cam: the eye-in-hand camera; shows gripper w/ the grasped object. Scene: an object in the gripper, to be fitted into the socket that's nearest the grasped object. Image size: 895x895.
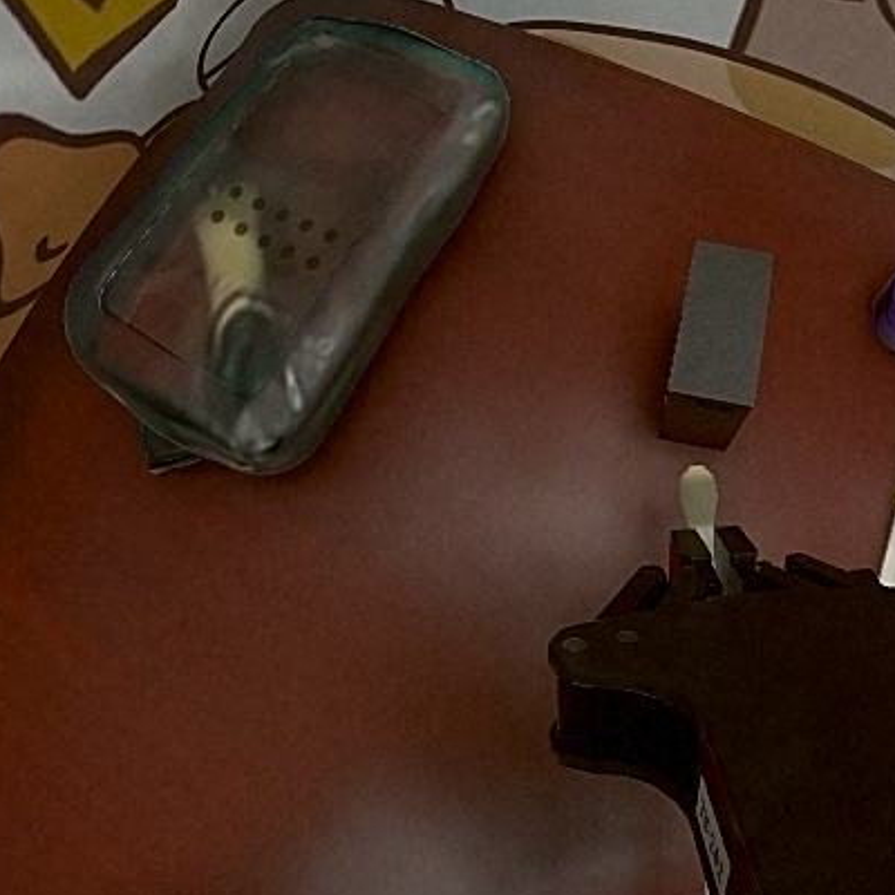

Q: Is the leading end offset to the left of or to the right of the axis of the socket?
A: Left
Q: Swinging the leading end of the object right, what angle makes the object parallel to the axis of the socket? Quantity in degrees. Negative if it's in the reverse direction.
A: 15.9
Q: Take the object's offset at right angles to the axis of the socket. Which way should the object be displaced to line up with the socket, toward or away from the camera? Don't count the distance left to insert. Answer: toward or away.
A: away
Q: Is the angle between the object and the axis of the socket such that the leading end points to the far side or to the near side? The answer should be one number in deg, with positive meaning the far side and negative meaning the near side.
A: -4.4
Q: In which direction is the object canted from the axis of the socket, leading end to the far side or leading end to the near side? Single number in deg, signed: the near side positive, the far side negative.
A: 4.4
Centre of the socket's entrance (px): [714, 406]
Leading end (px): [696, 466]
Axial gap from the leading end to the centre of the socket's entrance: 20.3 mm
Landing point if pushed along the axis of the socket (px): [708, 402]
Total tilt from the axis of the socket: 16.5°
